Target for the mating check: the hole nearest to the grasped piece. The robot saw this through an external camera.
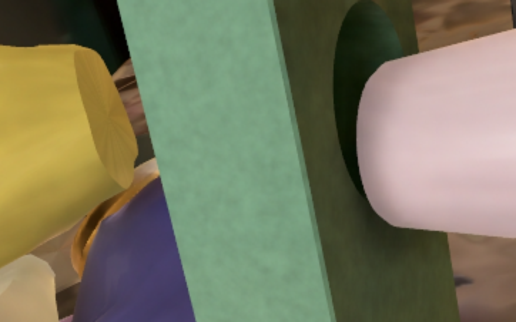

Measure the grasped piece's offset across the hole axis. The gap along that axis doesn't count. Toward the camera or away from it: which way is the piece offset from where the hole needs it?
Away
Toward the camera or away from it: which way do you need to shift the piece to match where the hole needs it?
Toward
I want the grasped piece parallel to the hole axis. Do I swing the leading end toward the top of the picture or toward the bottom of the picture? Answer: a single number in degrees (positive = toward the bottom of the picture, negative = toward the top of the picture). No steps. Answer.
1
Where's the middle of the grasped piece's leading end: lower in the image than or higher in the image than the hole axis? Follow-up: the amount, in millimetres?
8 mm lower
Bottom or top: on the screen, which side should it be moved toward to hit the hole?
top
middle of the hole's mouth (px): (376, 104)
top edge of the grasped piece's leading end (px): (381, 64)
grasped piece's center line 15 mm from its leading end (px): (469, 138)
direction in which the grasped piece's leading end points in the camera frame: [-0.81, 0.02, 0.59]
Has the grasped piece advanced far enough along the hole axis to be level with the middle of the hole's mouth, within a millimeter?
yes
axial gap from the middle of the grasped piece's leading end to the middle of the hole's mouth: 0 mm
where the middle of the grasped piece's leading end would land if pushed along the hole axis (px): (384, 145)
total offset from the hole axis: 8 mm
